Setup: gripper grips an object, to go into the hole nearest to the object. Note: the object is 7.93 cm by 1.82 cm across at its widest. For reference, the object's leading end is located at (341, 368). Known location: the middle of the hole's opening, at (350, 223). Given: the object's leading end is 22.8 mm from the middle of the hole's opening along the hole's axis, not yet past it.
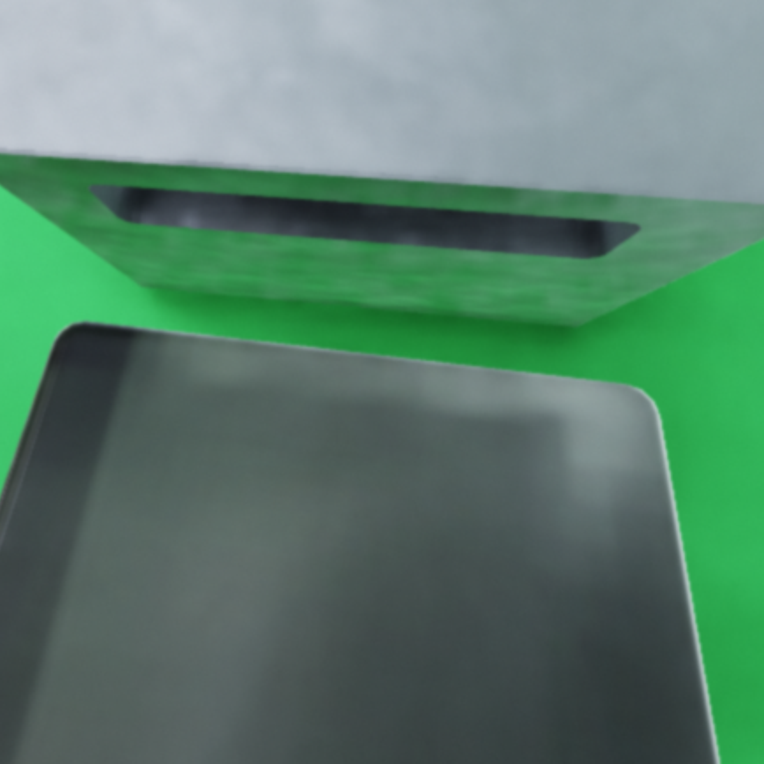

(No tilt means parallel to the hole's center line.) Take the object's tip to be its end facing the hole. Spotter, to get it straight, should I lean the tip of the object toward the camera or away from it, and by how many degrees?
Toward the camera, 15.7°

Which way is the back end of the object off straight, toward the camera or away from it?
Toward the camera, by 15.7°.

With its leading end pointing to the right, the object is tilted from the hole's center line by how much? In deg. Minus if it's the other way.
0.8

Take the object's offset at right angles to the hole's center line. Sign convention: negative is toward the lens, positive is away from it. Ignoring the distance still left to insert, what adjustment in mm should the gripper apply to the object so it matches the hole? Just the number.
3.4

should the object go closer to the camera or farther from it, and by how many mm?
farther from the camera, 3.4 mm
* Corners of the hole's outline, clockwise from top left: (81, 183), (649, 223), (597, 260), (123, 222)
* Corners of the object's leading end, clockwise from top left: (64, 312), (653, 380), (602, 422), (97, 359)
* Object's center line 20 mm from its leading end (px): (327, 520)
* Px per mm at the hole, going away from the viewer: 1.9
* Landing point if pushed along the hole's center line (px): (353, 216)
